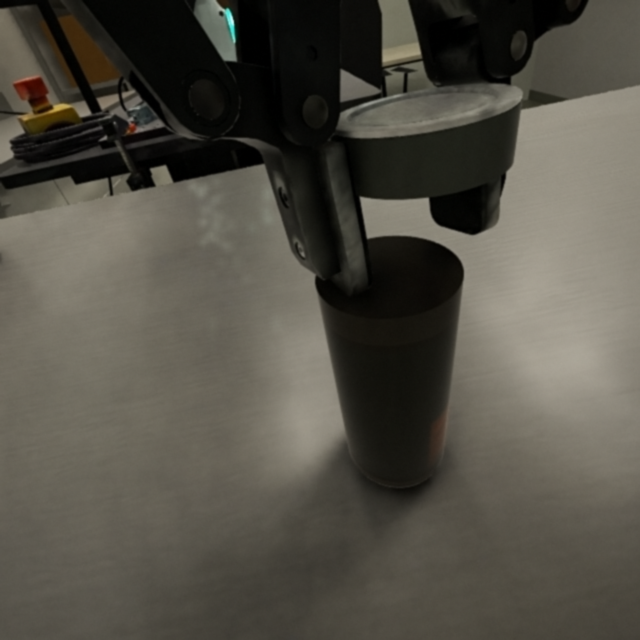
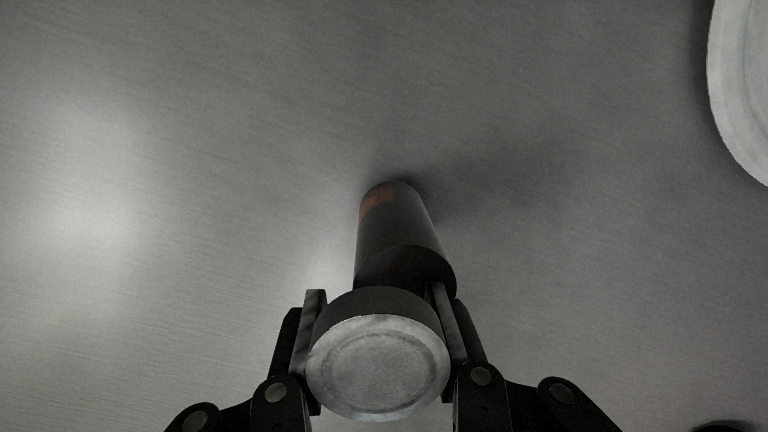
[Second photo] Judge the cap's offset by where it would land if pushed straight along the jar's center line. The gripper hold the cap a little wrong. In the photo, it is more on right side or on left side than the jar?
Left side
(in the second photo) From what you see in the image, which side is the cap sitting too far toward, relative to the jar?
The left
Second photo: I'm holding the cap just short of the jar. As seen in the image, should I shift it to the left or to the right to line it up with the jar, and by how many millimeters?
To the right, 11.1 mm
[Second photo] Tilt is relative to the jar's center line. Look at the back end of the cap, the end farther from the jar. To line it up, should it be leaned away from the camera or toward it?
Toward it
